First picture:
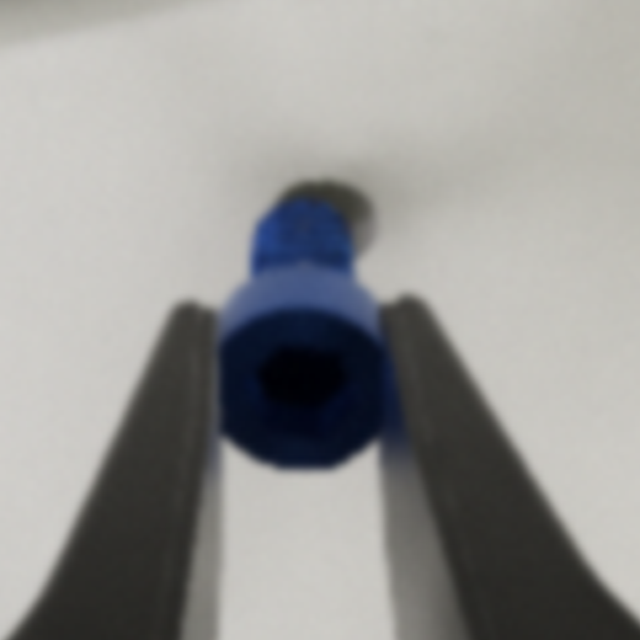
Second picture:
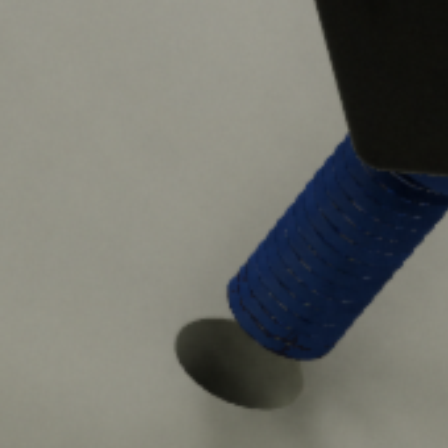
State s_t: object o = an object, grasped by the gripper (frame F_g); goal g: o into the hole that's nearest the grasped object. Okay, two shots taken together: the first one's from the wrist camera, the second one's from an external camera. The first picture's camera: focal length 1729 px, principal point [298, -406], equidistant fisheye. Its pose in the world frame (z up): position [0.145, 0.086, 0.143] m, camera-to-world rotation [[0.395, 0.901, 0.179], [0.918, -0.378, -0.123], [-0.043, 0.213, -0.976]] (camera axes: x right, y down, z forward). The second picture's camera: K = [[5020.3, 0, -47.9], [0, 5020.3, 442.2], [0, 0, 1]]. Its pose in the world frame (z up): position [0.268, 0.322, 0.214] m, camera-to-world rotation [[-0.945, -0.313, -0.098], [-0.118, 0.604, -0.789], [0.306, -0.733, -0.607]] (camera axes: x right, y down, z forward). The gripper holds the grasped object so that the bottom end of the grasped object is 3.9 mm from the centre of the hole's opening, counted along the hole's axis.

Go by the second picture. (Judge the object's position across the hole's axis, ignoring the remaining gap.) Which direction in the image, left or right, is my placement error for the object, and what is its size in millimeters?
Right, 1.1 mm
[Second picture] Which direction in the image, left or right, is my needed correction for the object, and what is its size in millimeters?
Left, 1.1 mm
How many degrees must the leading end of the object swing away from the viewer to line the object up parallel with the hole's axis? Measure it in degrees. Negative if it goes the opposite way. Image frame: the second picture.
-4
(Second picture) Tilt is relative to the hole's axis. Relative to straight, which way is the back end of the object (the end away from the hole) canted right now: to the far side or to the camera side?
Camera side
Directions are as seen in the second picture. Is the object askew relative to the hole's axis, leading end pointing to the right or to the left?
left
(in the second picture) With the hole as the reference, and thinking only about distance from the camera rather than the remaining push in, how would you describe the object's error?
Further from the camera than the target
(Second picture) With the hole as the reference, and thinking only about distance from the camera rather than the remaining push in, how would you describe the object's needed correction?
Closer to the camera
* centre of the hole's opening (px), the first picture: [323, 225]
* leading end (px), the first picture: [302, 242]
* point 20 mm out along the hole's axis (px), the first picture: [315, 369]
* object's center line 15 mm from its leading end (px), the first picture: [299, 315]
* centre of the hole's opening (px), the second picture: [240, 362]
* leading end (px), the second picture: [280, 315]
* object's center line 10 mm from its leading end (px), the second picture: [356, 222]
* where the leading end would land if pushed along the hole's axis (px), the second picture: [260, 358]
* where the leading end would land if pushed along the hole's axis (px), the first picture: [304, 217]
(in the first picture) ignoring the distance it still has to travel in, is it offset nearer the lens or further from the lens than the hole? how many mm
nearer the lens, 0.7 mm
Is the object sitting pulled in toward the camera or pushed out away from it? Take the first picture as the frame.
Pulled in toward the camera, 0.7 mm.
